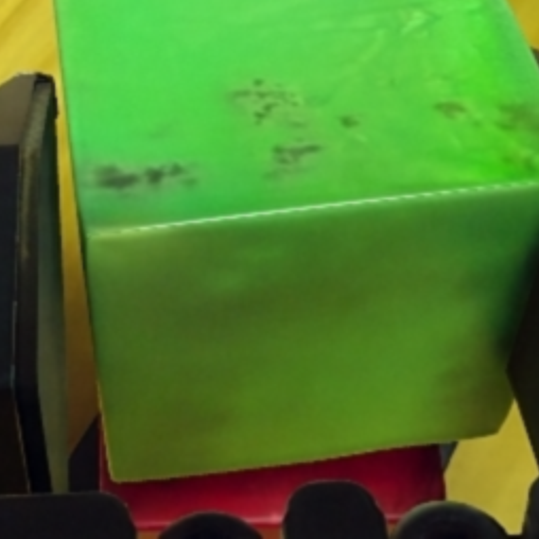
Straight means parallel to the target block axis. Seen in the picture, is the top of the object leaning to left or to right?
left

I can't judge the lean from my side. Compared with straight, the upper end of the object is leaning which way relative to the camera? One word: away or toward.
away

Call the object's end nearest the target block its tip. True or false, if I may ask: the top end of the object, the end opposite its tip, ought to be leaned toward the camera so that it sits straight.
True

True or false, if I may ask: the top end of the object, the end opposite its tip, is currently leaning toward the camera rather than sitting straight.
False

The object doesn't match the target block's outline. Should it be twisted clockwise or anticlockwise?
clockwise

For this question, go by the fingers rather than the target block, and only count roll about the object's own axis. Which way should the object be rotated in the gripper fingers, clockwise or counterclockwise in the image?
Clockwise
